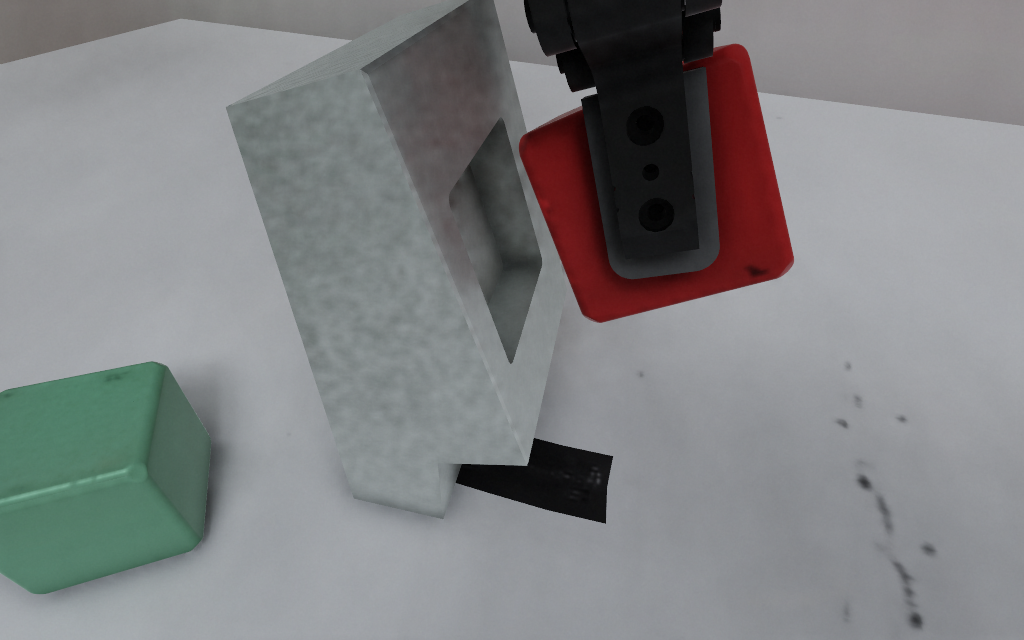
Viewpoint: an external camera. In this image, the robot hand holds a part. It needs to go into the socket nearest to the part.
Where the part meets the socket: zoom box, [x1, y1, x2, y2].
[300, 0, 770, 470]
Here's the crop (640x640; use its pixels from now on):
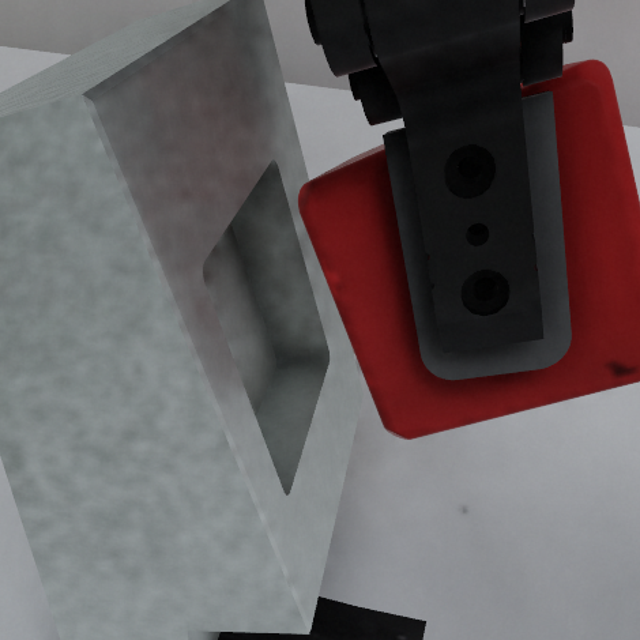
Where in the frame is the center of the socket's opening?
(281, 323)
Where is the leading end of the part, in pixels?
(364, 291)
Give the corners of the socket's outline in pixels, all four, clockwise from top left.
(275, 155), (331, 357), (287, 501), (199, 269)
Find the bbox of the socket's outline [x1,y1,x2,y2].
[199, 155, 331, 501]
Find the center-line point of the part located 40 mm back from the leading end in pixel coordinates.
(575, 217)
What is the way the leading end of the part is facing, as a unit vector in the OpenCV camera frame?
[-0.88, 0.24, 0.40]
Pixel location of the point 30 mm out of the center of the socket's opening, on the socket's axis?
(424, 304)
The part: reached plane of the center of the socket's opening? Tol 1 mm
No
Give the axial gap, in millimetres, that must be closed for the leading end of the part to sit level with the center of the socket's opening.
18.5 mm
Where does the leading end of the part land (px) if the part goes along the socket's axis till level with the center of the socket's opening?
(278, 304)
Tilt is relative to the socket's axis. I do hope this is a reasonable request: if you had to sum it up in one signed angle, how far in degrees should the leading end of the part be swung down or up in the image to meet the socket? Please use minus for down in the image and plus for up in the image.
+11°
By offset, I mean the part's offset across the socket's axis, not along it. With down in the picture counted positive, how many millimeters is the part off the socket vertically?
-4.0 mm
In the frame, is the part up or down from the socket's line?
It's up from the line in the frame.
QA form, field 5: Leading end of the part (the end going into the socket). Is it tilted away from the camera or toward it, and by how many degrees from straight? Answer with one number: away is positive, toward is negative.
2°
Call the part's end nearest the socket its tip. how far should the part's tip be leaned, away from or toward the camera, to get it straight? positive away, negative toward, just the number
-2°
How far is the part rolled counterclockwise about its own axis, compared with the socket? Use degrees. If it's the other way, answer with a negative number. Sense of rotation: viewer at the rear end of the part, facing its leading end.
-13
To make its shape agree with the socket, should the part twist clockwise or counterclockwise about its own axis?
Counterclockwise
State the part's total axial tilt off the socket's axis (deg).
11°
